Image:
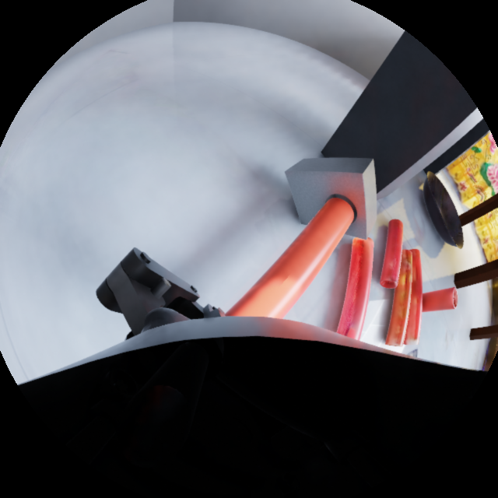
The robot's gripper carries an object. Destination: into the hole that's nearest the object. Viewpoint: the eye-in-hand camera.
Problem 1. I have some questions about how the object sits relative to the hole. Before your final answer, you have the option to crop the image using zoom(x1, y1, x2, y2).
zoom(250, 170, 370, 290)
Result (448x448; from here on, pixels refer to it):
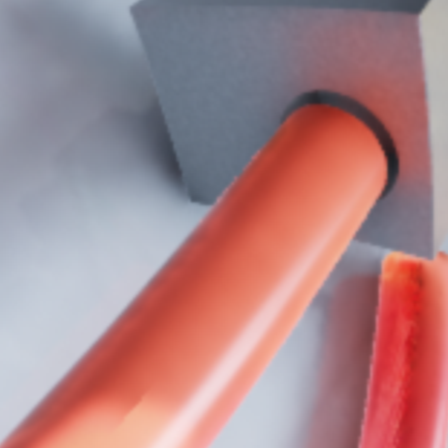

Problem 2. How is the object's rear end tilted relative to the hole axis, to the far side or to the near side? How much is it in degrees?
1° to the far side

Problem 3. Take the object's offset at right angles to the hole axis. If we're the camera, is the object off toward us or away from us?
away from us

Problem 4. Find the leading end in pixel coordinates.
[334, 154]

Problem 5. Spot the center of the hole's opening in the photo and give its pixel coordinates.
[337, 150]

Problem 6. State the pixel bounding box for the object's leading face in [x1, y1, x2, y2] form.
[283, 102, 388, 202]

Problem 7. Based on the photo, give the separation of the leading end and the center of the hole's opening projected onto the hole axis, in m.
0.0005

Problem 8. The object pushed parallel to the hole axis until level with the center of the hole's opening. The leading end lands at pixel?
[335, 153]
